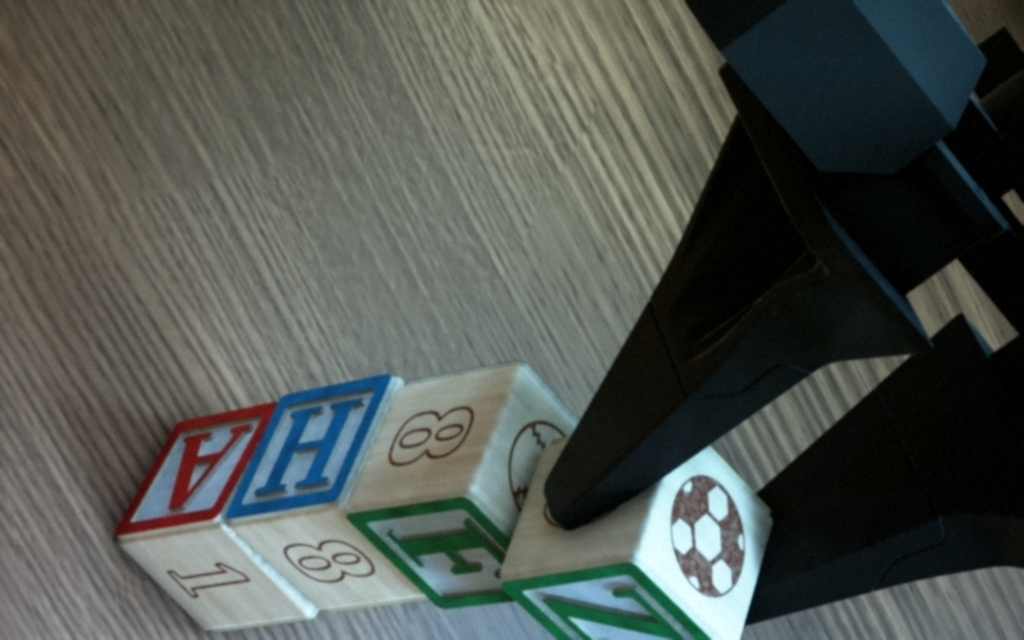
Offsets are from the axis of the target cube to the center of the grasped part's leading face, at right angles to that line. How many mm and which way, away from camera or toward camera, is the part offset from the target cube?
1.9 mm away from the camera.

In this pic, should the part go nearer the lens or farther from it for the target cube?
Nearer

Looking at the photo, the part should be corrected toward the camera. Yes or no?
Yes

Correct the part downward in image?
No
